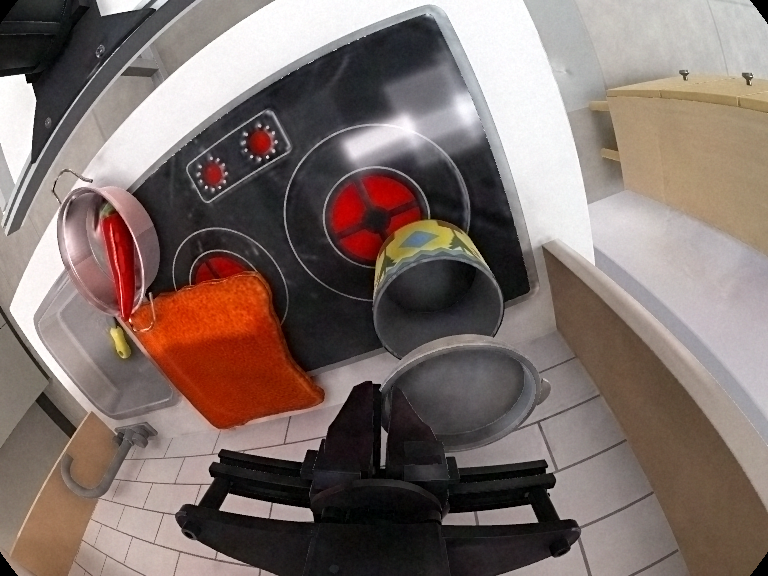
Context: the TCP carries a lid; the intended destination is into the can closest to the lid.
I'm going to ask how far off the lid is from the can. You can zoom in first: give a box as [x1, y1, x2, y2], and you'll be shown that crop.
[310, 190, 620, 500]
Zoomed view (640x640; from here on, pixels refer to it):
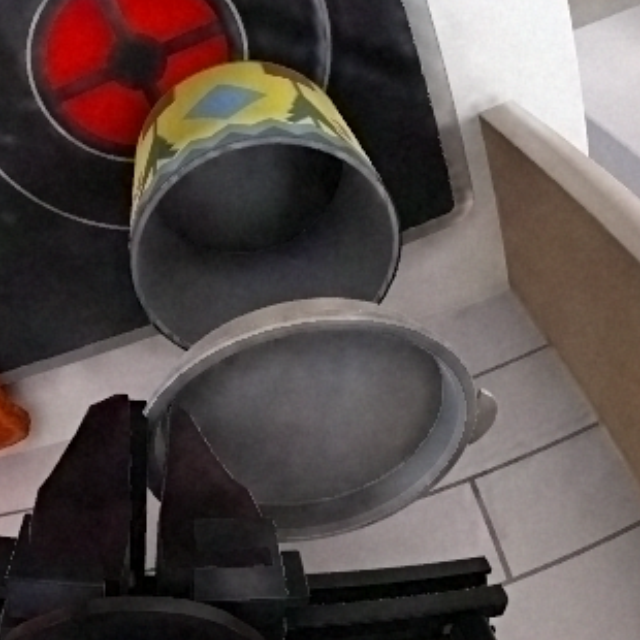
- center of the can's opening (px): (268, 264)
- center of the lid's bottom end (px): (304, 414)
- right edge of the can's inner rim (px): (393, 231)
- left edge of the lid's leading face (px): (161, 441)
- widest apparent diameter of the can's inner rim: 258 px
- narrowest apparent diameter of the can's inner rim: 211 px
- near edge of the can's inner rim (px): (239, 148)
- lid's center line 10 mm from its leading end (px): (311, 453)
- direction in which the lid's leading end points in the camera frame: [0.03, -0.49, 0.87]
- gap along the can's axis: 35 mm
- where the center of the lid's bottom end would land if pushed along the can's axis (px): (279, 304)
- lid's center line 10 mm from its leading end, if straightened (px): (312, 453)
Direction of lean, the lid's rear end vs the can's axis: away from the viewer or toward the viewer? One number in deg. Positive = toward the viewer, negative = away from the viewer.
1
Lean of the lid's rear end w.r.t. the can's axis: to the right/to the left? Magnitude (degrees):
1° left
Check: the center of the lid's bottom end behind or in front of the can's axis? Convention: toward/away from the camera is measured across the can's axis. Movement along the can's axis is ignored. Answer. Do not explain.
behind
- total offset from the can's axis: 12 mm
